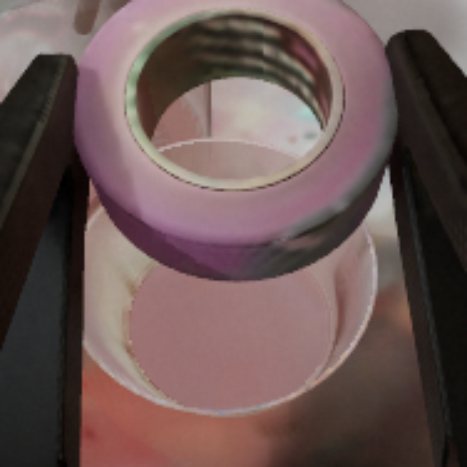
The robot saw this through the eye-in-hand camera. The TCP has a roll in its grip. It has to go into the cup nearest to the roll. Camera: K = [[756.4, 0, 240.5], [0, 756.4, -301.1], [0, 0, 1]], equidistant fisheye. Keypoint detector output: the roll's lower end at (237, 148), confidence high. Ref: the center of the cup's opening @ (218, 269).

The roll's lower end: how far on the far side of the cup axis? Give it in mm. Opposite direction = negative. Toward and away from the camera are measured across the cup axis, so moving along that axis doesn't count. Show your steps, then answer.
Lower end at (237, 148), cup at (218, 269)
Gap along the axis ≈ 32.4 mm
Pushed straight in, it lands at (241, 218)
Its miss has a component of 48.5 px farther from the camera
Scale that way ≈ 5.0 px/mm
Offset = 48.5 / 5.0 = 9.7 mm
Answer: +9.7

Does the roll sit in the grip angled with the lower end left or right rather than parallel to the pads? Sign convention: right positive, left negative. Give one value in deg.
0

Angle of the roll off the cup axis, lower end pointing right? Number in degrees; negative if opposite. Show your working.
Lower end at (237, 148)
10 mm back along its center line: (235, 117)
If it were straight, that would be at (236, 118)
The difference has a component of 0.3 px left
At about 7.45 px/mm, that's 0.3 / 7.45 = 0.0 mm
Its tail end leans asin(0.0 / 10) = 0° that way
Answer: 0
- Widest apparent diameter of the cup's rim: 307 px
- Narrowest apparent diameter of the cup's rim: 266 px
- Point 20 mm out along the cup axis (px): (213, 236)
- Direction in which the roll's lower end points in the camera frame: [0.02, 0.86, 0.50]
